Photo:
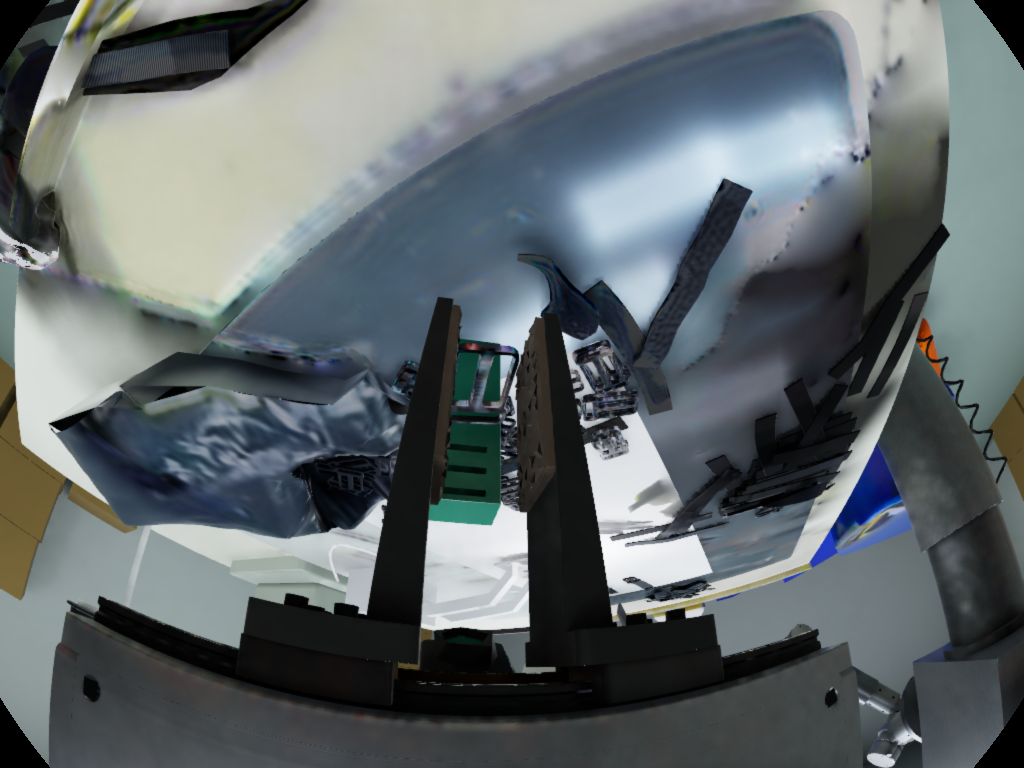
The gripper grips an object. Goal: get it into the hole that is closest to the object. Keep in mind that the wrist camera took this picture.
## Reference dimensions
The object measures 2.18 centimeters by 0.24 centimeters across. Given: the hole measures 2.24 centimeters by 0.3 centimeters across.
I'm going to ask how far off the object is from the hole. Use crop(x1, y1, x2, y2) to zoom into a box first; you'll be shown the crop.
crop(330, 300, 540, 510)
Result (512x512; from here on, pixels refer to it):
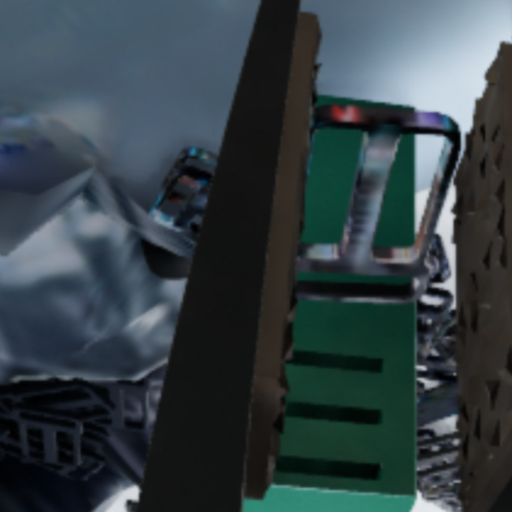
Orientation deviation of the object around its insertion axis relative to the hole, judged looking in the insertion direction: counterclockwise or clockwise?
counterclockwise
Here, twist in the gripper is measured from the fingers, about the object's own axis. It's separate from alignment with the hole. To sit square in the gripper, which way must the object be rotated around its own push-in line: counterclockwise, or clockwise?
It must be rotated clockwise, by 5 degrees.
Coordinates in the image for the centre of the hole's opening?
(316, 411)
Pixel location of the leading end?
(345, 296)
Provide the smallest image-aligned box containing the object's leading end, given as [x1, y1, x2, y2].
[270, 286, 419, 305]
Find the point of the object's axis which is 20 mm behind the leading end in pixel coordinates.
(365, 203)
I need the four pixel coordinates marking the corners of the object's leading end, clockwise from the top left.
(270, 286), (418, 292), (419, 305), (270, 300)
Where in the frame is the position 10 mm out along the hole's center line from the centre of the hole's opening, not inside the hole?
(322, 381)
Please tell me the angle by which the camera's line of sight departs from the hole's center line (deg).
29 degrees
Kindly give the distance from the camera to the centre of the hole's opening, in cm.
17.1 cm
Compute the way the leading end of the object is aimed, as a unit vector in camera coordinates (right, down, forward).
[-0.20, 0.65, 0.73]
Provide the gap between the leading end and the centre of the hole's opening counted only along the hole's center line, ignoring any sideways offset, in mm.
33.9 mm
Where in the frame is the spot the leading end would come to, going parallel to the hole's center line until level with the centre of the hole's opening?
(321, 410)
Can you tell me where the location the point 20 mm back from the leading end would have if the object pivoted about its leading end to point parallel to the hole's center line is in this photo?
(364, 204)
